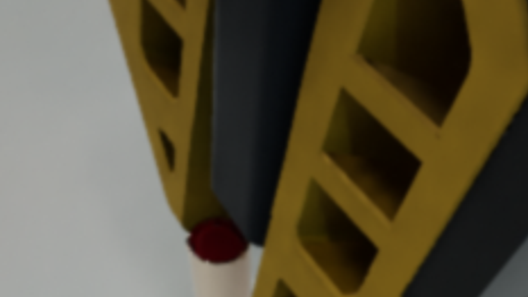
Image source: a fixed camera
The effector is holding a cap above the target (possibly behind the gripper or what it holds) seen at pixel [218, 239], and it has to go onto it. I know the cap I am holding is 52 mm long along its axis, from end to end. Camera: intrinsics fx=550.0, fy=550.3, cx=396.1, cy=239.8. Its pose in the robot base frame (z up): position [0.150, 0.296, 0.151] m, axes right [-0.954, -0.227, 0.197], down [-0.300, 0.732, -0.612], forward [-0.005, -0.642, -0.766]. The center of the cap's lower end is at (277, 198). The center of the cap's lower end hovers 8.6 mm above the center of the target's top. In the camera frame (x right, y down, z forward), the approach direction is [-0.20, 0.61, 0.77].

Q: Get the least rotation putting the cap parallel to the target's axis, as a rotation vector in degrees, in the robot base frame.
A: [-3, 3, 0]
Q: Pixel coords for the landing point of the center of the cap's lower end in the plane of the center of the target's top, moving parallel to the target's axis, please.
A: (276, 235)
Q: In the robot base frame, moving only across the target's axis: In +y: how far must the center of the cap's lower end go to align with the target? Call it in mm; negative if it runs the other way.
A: 4
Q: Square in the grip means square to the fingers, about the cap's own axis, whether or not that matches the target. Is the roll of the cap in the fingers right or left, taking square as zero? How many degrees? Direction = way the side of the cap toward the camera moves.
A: Left, 3°
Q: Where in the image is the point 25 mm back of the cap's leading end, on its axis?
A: (302, 38)
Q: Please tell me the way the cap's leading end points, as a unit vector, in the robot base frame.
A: [0.06, 0.04, -1.00]
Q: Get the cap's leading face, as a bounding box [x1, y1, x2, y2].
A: [203, 151, 350, 254]
